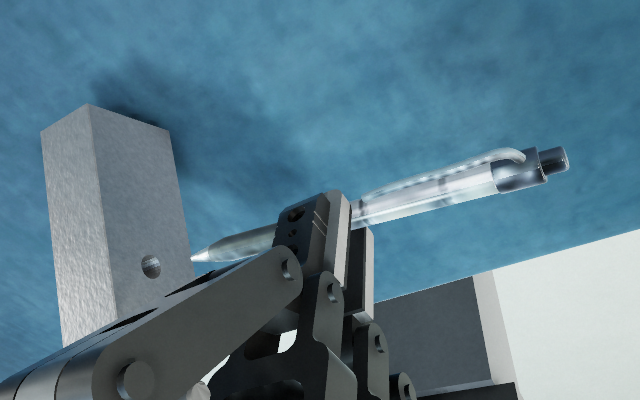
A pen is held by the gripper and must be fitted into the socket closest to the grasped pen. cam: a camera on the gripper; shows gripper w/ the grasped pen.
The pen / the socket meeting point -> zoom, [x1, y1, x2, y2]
[110, 170, 290, 350]
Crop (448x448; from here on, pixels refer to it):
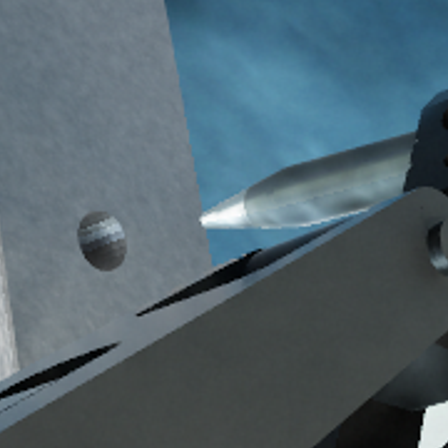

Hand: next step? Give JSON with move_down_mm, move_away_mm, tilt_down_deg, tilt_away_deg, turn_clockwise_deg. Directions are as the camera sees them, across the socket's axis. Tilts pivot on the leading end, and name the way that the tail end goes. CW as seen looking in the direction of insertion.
{"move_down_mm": -3.0, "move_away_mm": -2.1, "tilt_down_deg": -4, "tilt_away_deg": 8, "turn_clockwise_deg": 0}
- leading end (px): (207, 220)
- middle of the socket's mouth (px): (102, 240)
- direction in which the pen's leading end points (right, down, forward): [-0.82, 0.25, 0.52]
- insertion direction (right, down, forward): [-0.86, 0.33, 0.40]
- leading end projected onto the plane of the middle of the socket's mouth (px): (117, 254)
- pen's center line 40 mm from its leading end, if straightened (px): (404, 145)
